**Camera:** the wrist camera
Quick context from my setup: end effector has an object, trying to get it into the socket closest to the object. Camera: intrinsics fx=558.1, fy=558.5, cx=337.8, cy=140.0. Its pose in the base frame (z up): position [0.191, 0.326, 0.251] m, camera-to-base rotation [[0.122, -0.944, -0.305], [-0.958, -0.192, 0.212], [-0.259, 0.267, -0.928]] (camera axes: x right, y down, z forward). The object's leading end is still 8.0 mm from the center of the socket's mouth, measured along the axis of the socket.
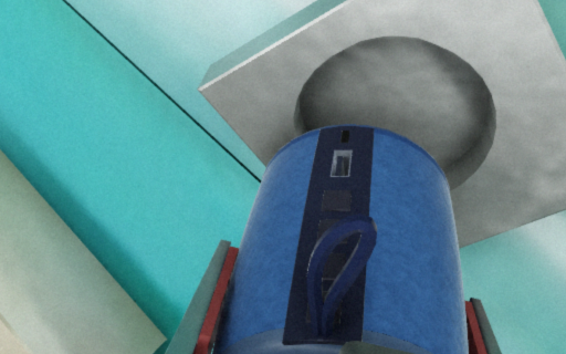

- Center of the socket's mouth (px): [393, 129]
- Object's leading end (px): [354, 196]
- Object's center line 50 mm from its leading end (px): [345, 303]
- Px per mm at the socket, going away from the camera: 2.2
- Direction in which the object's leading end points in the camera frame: [0.08, -0.63, 0.77]
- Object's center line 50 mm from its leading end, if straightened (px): [346, 298]
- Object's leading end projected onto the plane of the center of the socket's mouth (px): [355, 183]
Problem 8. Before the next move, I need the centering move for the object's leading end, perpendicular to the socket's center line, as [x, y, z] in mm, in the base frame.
[27.4, -12.5, 6.5]
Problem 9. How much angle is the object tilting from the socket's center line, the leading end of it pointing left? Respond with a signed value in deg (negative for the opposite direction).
-1
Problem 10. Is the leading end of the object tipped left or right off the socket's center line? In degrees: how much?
Right, 1 degree
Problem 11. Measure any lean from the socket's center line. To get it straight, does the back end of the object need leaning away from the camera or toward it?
Toward the camera
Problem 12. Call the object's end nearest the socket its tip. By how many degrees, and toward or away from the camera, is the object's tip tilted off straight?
3 degrees, toward the camera.
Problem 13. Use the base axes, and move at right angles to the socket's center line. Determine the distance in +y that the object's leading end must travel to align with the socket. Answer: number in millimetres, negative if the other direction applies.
-12
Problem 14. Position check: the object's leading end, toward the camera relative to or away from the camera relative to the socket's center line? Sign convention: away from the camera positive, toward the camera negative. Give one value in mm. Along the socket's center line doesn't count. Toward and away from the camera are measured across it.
27
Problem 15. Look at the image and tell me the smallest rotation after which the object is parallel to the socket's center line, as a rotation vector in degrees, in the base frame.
[0, 3, 1]
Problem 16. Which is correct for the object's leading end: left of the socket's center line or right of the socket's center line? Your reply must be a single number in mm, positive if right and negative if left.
-14
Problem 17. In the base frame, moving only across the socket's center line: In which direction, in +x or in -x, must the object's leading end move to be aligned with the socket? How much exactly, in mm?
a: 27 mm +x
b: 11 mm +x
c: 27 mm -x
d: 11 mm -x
a
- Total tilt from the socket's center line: 3 degrees
